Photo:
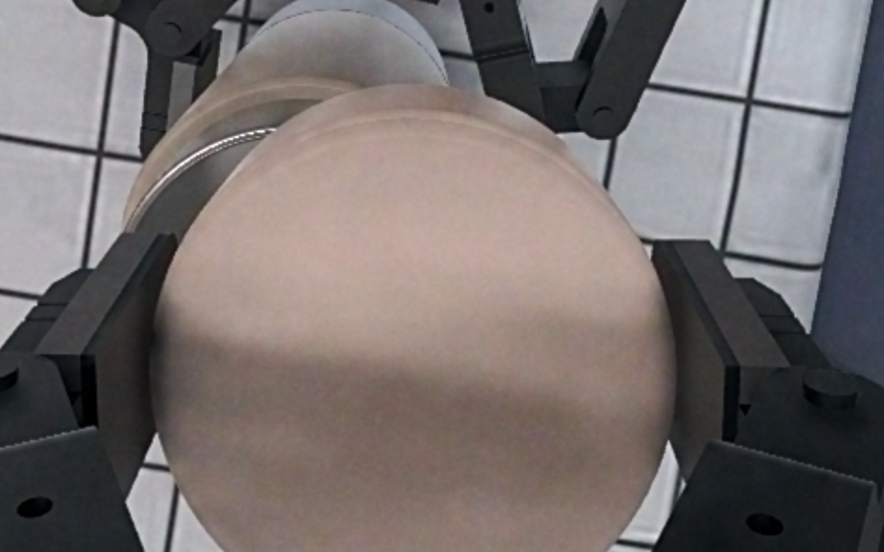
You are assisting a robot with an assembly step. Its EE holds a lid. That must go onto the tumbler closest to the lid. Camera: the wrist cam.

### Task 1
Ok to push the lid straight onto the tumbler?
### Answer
Not yet. Tilt the lid's back end 2.6° away from the viewer, pivoting on its leading end. Shift the lid 0.0177 m to the left and 0.0067 m away from the viewer. Then guide it straight on.
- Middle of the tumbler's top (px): (291, 306)
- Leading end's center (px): (412, 307)
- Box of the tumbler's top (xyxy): [107, 124, 477, 485]
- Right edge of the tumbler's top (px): (477, 326)
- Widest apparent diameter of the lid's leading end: 451 px
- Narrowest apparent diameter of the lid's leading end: 442 px
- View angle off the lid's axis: 18.5°
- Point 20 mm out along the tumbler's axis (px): (277, 362)
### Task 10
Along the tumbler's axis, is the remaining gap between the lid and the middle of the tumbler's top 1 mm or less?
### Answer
No
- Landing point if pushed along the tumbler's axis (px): (411, 276)
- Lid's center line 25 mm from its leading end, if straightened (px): (416, 387)
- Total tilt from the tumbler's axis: 3.2°
